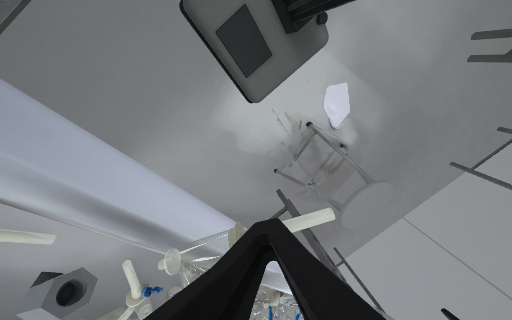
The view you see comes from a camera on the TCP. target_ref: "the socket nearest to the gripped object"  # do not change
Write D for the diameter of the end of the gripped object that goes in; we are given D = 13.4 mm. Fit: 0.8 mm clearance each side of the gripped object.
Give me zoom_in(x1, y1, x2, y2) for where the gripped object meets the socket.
zoom_in(50, 90, 280, 320)
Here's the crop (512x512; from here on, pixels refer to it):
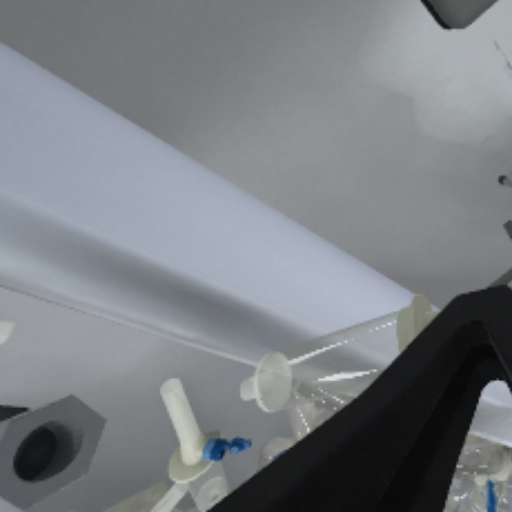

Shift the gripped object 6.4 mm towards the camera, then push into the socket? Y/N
No. Tilt the gripped object's rear end 14.4 degrees towards the camera, pivoting on its leading end. Then make that move, and push it straight in.

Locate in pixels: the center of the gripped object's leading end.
x=246, y=389

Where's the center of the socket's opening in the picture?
x=50, y=448

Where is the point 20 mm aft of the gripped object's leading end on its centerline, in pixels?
x=320, y=367

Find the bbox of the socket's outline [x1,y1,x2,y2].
[13, 418, 83, 482]

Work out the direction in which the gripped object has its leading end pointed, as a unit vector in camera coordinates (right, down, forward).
[-0.94, 0.32, 0.08]

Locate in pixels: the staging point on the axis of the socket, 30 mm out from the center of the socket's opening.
x=109, y=431

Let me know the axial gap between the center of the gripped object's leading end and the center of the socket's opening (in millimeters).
75.4 mm

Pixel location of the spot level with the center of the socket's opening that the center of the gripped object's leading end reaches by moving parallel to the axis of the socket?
x=78, y=439

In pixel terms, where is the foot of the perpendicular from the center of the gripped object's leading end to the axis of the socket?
x=222, y=397

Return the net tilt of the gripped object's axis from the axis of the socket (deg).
14.4 degrees
